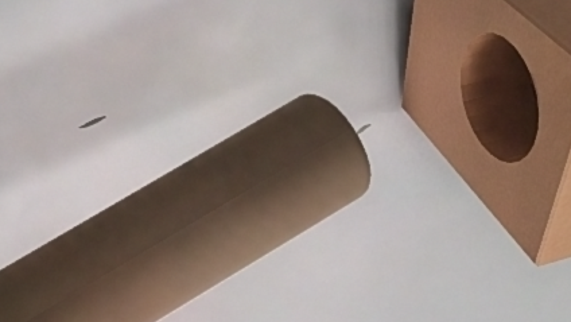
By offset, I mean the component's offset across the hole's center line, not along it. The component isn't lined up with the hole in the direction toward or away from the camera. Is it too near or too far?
Too far
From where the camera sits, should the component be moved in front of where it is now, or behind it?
in front
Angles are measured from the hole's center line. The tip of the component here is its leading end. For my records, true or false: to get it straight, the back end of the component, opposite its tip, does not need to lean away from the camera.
False
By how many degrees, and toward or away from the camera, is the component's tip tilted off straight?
2 degrees, away from the camera.
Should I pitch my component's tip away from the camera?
No.
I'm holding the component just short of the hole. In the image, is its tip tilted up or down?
Up
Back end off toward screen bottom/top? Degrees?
Toward screen bottom, 15°
